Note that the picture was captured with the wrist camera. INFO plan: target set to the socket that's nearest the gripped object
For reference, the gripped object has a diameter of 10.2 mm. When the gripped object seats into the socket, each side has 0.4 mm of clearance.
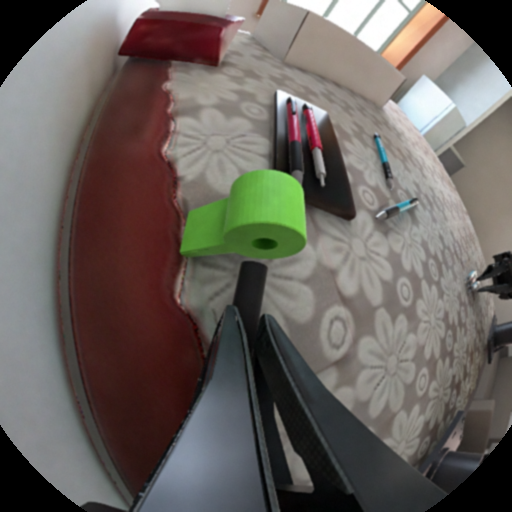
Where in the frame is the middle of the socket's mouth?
[264, 244]

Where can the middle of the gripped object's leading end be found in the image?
[254, 266]

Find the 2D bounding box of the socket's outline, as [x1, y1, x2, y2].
[251, 238, 278, 249]

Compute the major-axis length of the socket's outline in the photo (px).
27 px

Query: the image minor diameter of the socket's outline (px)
12 px

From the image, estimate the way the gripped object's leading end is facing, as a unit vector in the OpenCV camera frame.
[0.17, -0.91, 0.38]

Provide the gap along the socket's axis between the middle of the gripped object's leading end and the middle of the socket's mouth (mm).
12 mm

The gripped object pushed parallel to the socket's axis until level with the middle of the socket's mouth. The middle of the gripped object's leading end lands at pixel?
[256, 237]

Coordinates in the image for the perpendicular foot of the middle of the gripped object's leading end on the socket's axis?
[263, 271]

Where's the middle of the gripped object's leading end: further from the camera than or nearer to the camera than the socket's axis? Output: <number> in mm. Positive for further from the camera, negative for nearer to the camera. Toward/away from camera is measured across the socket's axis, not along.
-6

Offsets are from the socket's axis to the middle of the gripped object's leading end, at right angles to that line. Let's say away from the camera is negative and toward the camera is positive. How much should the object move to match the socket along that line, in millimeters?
-6 mm

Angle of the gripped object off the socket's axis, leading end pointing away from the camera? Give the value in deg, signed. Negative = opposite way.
0.6

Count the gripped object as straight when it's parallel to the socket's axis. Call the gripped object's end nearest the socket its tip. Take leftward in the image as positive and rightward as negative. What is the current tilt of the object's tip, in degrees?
-6.5°

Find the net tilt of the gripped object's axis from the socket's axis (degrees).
6.6 degrees
